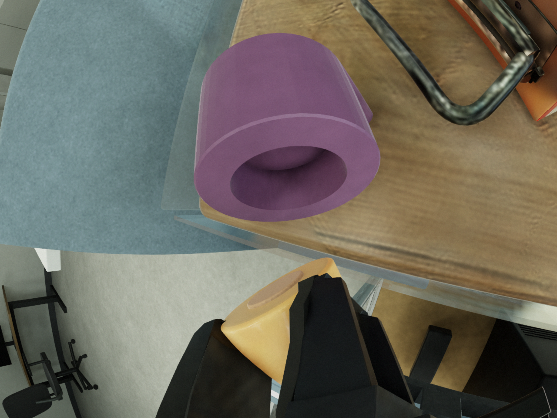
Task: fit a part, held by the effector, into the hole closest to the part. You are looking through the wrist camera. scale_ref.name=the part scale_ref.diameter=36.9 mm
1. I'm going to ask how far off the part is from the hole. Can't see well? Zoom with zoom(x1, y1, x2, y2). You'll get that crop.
zoom(120, 70, 390, 340)
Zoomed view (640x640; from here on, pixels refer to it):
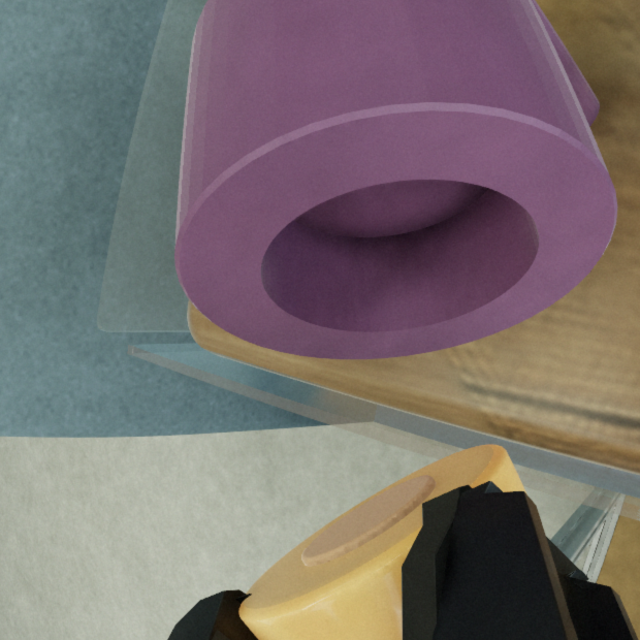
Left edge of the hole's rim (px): (263,287)
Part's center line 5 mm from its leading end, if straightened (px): (366,557)
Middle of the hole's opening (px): (402,268)
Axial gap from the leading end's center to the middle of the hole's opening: 31.8 mm
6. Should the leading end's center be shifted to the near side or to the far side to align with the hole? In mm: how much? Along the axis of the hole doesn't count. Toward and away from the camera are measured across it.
Near side, 1.7 mm
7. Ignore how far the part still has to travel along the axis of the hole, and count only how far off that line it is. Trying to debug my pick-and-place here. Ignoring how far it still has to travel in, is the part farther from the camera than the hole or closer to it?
Farther
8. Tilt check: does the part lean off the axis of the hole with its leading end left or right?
Left
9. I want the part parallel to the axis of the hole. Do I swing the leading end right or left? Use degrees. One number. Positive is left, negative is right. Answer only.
-25
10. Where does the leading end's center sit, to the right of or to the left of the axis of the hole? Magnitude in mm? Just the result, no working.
Left, 9.1 mm
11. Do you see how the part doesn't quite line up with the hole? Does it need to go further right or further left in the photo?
It needs to go further right.
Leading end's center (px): (361,516)
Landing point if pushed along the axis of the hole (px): (336,283)
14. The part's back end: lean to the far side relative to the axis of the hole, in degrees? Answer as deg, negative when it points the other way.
22
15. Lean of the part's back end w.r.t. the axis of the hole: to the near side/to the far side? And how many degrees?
Far side, 22 deg
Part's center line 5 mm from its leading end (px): (383,550)
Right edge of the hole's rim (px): (537,252)
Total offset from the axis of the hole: 9.3 mm
